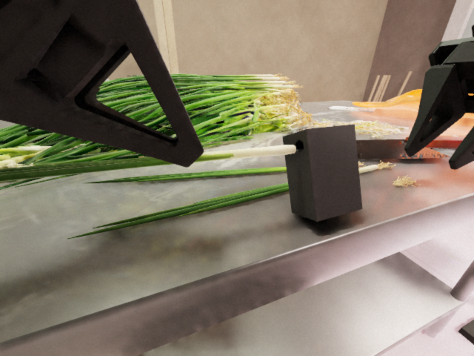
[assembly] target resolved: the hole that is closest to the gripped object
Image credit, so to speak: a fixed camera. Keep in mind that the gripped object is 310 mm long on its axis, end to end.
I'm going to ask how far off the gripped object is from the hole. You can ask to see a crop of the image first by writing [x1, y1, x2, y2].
[250, 90, 350, 190]
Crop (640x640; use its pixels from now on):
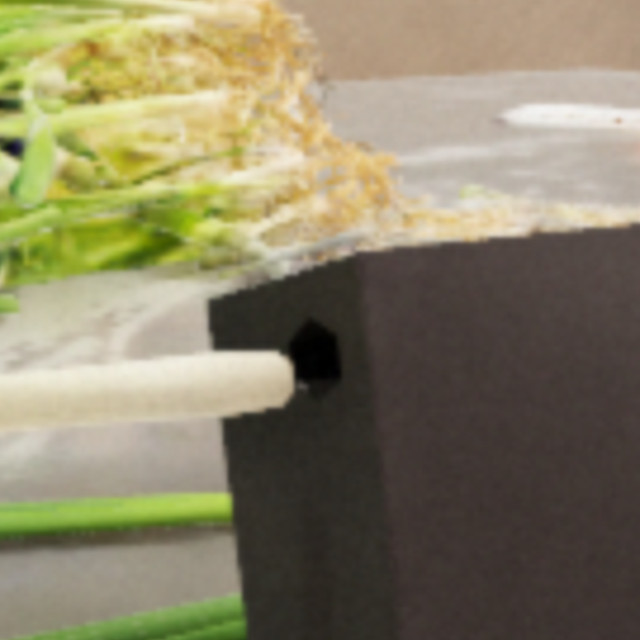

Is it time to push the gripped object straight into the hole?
Not yet. Tilt the gripped object's rear end 2° down in the image and 3° closer to the camera, pivoting on its leading end. Shift the gripped object 2 mm up in the image and 1 mm closer to the camera. Then push it straight in.
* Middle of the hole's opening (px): [314, 359]
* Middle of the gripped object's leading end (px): [290, 378]
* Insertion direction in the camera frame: [0.94, -0.16, 0.31]
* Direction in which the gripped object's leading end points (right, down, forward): [0.96, -0.12, 0.25]
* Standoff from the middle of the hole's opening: 2 mm
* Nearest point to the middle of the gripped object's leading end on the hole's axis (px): [295, 362]
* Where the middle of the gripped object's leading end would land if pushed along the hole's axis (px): [309, 375]
